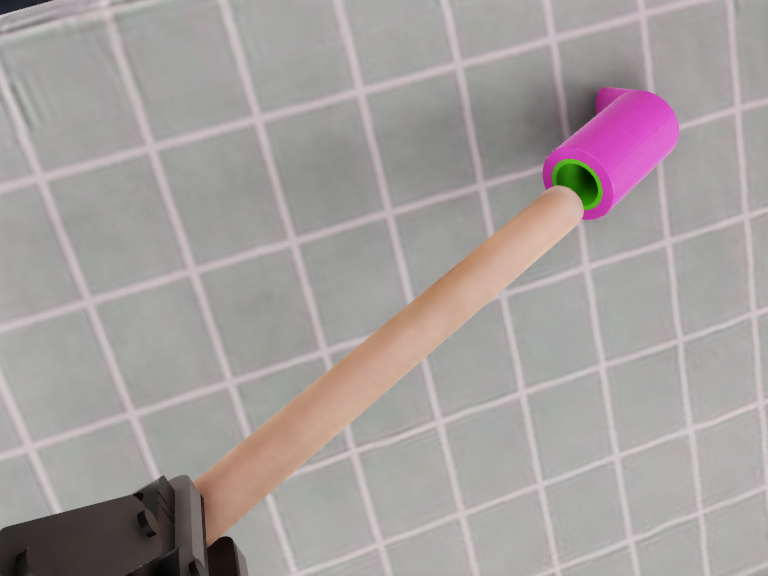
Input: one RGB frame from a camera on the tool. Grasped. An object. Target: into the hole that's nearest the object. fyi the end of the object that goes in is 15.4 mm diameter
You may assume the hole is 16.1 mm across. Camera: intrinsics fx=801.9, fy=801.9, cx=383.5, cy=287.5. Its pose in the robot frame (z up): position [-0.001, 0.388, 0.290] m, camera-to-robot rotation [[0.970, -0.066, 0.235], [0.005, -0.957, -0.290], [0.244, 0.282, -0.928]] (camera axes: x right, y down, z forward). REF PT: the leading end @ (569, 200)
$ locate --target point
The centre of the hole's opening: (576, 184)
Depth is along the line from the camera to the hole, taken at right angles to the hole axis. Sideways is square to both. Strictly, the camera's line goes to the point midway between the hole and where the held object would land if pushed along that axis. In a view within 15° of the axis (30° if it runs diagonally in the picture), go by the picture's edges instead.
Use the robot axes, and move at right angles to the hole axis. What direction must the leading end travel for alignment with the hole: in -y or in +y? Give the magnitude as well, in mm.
+y, 1.8 mm
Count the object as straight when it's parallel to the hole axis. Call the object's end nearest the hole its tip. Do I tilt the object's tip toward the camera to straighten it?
No.
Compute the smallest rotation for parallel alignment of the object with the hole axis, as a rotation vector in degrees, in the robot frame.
[-3, 5, -2]
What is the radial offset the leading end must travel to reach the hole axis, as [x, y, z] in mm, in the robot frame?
[-1.3, 1.8, -0.8]
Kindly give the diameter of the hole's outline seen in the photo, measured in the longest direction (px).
48 px
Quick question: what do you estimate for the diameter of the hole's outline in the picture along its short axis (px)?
35 px
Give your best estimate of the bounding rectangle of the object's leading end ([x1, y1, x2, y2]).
[553, 183, 586, 217]
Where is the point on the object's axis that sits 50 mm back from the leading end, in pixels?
(470, 285)
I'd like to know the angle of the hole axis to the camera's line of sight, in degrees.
44 degrees
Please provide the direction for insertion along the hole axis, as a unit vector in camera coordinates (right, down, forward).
[0.66, -0.55, 0.51]
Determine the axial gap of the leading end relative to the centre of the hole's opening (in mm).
7.1 mm
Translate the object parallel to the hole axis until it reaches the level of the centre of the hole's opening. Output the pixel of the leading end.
(581, 190)
